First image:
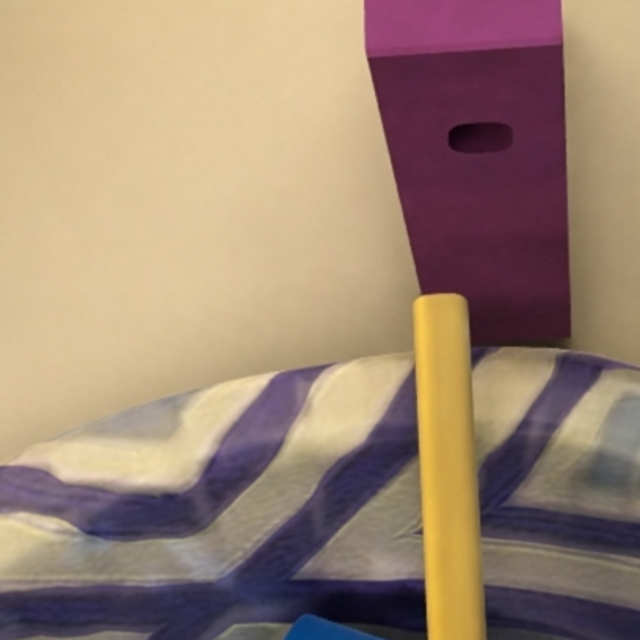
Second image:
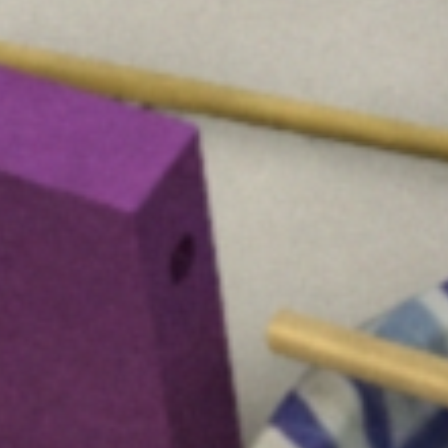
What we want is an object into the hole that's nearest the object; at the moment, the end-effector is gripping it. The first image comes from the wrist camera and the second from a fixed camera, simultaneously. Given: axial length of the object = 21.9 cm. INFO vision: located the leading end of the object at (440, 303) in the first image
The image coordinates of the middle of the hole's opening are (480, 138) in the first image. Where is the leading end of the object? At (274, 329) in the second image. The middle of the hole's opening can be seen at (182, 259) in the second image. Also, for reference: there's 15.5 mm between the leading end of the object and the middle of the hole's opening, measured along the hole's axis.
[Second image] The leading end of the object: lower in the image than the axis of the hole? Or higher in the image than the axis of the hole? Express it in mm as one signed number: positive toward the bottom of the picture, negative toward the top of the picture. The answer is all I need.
4.8

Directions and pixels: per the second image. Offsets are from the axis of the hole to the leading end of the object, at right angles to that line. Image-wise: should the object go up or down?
Up

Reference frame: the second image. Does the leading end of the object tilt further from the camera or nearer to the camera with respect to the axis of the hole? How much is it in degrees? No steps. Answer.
0.7° nearer

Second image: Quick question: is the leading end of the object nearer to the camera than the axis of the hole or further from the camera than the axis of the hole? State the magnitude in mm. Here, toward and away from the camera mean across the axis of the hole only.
1.1 mm nearer

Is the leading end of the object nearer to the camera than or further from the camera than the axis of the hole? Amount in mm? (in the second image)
1.1 mm nearer

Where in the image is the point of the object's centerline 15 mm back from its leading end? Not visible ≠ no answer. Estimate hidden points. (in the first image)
(448, 457)

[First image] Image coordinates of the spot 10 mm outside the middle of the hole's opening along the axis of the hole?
(484, 235)

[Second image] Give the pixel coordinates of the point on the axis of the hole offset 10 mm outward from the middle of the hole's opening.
(250, 281)

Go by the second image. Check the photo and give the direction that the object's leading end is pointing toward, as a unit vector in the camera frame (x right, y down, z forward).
[-0.89, -0.24, 0.40]

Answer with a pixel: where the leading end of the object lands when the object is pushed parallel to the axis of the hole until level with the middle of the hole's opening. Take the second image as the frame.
(167, 293)

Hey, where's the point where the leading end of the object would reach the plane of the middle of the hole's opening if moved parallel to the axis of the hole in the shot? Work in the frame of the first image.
(435, 151)
